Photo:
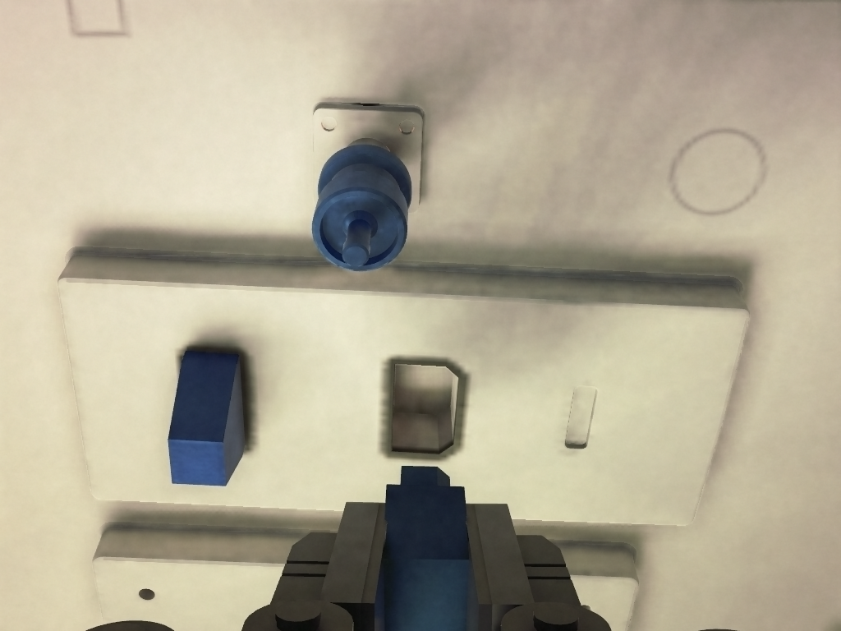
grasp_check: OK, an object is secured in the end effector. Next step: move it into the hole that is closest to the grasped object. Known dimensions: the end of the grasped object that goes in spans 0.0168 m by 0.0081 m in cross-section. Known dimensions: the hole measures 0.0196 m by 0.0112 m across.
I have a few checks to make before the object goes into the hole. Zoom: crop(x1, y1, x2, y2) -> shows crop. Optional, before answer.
crop(180, 171, 640, 631)
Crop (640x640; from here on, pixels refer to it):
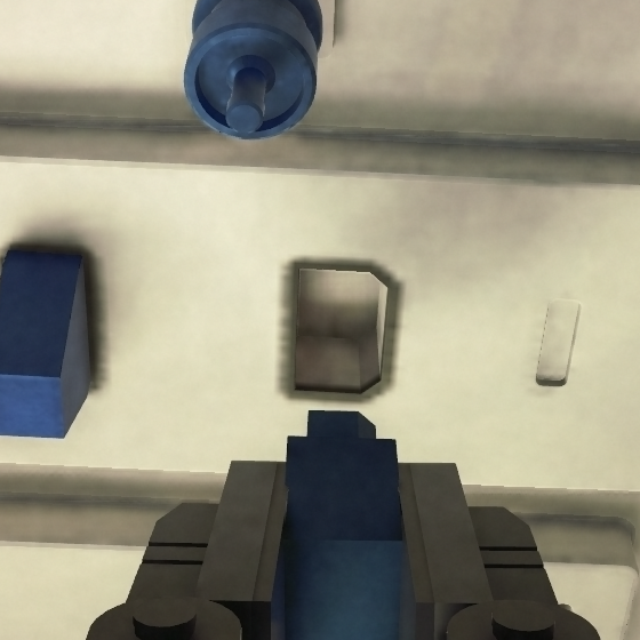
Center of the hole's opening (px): [340, 333]
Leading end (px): [340, 469]
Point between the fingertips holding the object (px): [342, 572]
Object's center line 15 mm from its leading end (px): [341, 553]
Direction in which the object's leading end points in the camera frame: [0.00, -0.43, 0.90]
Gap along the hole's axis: 21.3 mm
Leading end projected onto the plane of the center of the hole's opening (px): [340, 354]
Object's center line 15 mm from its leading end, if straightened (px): [341, 566]
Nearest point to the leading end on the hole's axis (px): [340, 447]

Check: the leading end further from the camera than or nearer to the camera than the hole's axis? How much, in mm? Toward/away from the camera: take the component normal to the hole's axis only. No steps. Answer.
Further, 3.5 mm

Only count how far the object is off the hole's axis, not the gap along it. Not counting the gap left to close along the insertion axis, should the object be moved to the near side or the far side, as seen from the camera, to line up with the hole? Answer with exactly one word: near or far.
near

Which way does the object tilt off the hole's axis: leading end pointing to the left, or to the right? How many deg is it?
0°

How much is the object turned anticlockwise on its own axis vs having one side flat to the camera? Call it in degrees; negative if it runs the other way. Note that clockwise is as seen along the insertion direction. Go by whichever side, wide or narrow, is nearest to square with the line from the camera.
-1

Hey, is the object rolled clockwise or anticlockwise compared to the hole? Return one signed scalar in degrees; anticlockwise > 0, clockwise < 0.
3

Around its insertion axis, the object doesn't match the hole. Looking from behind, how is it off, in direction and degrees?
Counter-clockwise by 3°

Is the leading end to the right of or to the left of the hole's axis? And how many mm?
0.0 mm

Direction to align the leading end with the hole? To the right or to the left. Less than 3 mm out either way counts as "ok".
ok

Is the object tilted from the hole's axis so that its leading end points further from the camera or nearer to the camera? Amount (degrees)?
Further, 7°

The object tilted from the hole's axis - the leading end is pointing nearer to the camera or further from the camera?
Further
